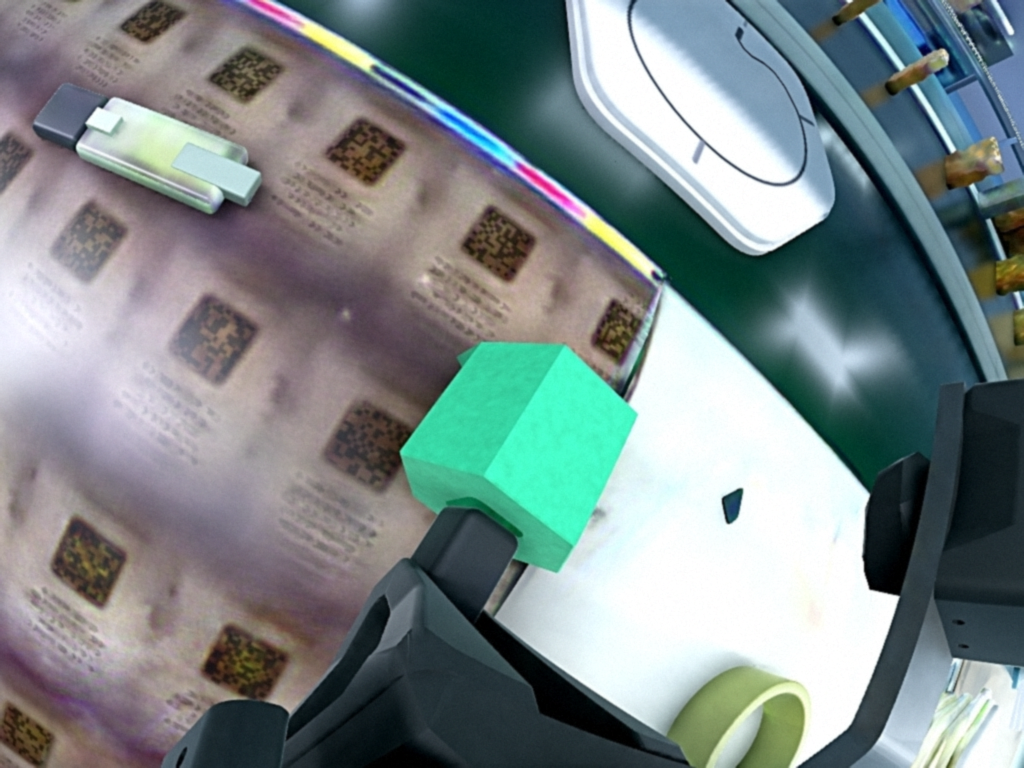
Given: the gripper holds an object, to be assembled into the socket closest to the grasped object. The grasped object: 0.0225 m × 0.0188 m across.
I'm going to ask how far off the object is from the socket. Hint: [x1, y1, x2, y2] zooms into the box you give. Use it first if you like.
[430, 450, 590, 610]
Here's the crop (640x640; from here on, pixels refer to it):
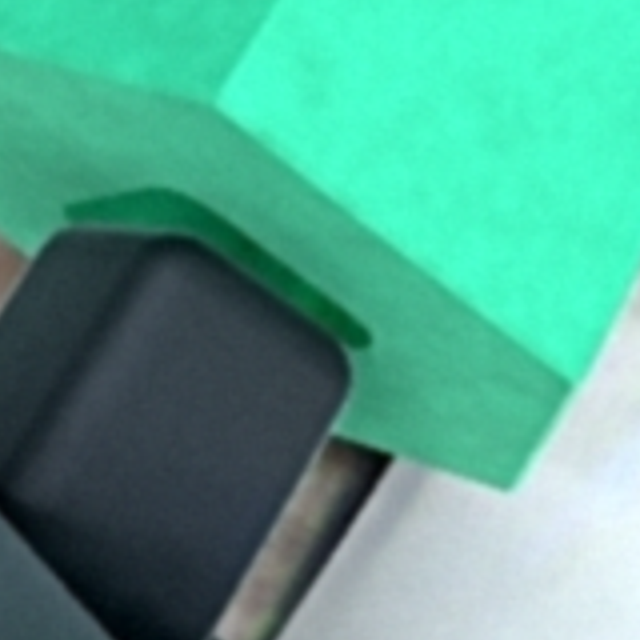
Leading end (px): (216, 278)
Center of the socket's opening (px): (211, 276)
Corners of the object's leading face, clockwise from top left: (66, 206), (192, 216), (379, 353), (236, 329)
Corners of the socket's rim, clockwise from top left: (46, 208), (177, 181), (395, 347), (241, 354)
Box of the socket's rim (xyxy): [46, 181, 395, 354]
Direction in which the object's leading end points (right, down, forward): [0.48, -0.75, 0.45]
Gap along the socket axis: 1.2 mm
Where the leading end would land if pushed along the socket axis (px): (224, 263)
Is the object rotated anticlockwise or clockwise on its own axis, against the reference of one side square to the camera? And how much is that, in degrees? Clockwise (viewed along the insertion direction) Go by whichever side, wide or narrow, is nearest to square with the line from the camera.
25 degrees clockwise
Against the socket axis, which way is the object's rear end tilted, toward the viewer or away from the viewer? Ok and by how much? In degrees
5 degrees away
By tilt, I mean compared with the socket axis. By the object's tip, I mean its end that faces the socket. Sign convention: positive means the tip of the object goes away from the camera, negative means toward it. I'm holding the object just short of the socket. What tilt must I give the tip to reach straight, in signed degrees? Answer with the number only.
5
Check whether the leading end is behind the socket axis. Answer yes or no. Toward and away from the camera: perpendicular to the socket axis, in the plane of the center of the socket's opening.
No
